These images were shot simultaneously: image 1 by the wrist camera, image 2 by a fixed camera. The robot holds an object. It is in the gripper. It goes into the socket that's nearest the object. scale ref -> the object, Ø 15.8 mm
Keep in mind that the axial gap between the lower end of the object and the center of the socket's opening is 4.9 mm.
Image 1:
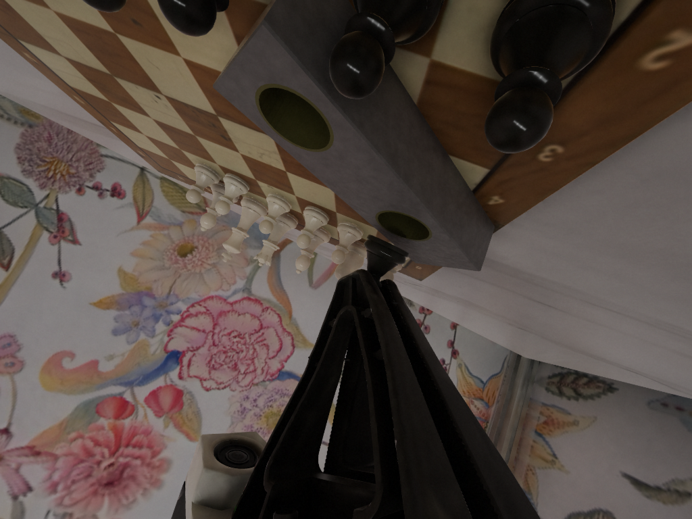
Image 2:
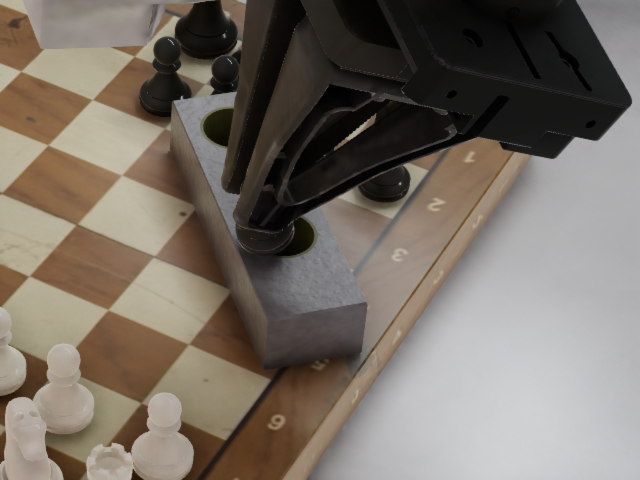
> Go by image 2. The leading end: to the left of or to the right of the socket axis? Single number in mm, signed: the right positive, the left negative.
-4.5

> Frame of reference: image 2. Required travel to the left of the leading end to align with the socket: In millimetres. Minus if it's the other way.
-4.5

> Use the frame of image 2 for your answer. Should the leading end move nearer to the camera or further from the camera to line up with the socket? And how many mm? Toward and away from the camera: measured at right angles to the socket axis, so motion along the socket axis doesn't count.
Further, 5.2 mm

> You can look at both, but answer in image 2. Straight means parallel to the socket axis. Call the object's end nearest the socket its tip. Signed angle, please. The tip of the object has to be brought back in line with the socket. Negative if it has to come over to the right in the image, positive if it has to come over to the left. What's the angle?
10°

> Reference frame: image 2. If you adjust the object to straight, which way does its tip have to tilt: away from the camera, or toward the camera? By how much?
Toward the camera, 15 degrees
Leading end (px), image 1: (388, 243)
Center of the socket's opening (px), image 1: (402, 226)
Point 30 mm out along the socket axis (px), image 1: (368, 311)
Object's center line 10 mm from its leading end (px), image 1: (376, 269)
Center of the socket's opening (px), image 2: (282, 234)
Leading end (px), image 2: (265, 232)
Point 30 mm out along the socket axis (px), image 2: (290, 150)
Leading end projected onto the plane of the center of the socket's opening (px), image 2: (264, 245)
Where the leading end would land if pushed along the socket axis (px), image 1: (393, 231)
